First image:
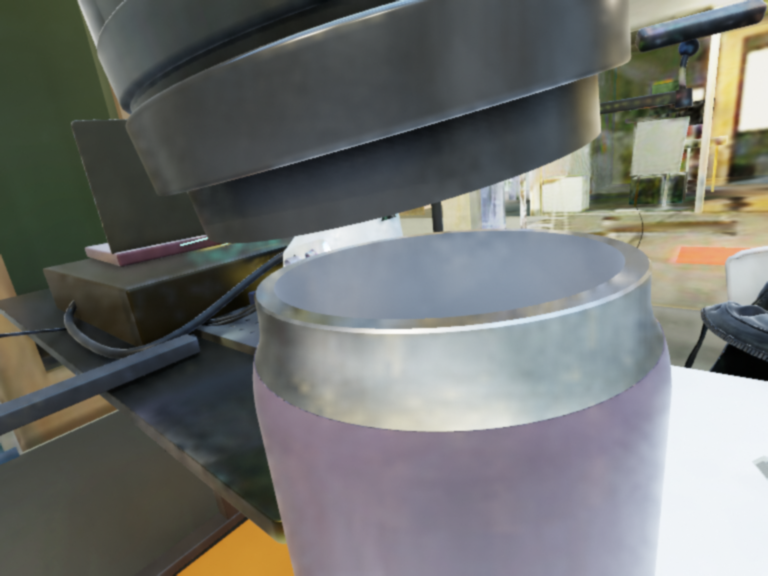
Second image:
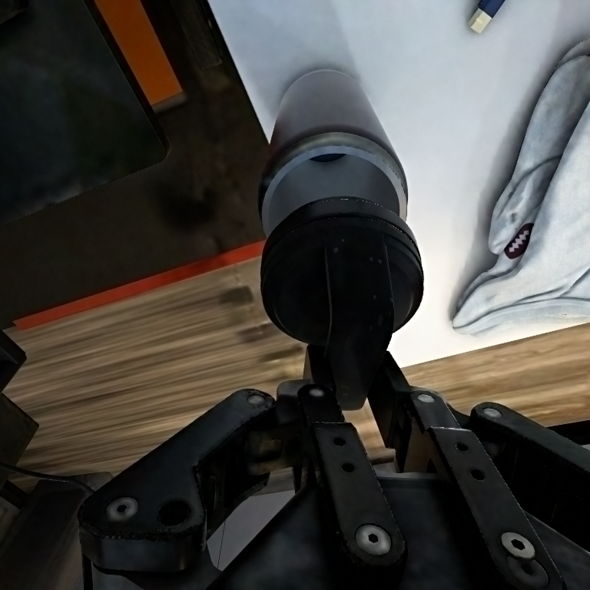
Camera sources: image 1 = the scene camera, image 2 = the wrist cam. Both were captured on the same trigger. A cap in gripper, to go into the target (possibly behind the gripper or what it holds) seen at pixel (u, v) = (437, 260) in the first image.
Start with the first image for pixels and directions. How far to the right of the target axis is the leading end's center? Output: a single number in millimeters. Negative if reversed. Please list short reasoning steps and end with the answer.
Leading end at [392, 174], target at [437, 260]
Gap along the axis ≈ 19.0 mm
Pushed straight in, it lands at [402, 271]
Its miss has a component of 36.0 px to the left
Scale that way ≈ 4.8 px/mm
Offset = 36.0 / 4.8 = 7.5 mm
Final answer: -7.5
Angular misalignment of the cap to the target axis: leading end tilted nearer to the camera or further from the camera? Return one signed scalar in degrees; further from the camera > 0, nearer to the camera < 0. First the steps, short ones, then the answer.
If it were straight, the cap would be seen about 89° from end-on
It's seen about 83° from end-on
Its rear end leans 89 - 83 = 6° nearer to the camera, so its leading end points further from the camera
Final answer: 6
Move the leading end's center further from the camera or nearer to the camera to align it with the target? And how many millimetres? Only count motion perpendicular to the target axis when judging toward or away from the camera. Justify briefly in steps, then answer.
The first image: leading end at [392, 174], target at [437, 260]
The second image: leading end at [337, 253], target at [333, 218]
Let g be the gap along the axis, d the offset away from the first image's camera, and s the offset to the right in the first image
s ≈ -7.5 mm
In the first image it looks 16.8 mm out along the axis: 0.97 g + 0.22 d + 0.01 s = 16.8
In the second image it looks 0.6 mm across the axis (right is positive): -0.75 d + 0.66 s = 0.6
Solving: g = 19.1 mm, d = -7.4 mm
Final answer: 7.4 mm further
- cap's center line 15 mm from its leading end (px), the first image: [371, 89]
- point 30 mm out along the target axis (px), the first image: [426, 111]
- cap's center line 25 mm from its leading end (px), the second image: [340, 288]
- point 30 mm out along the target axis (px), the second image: [336, 247]
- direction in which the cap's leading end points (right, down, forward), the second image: [0.01, -0.73, 0.68]
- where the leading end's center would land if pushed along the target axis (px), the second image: [336, 236]
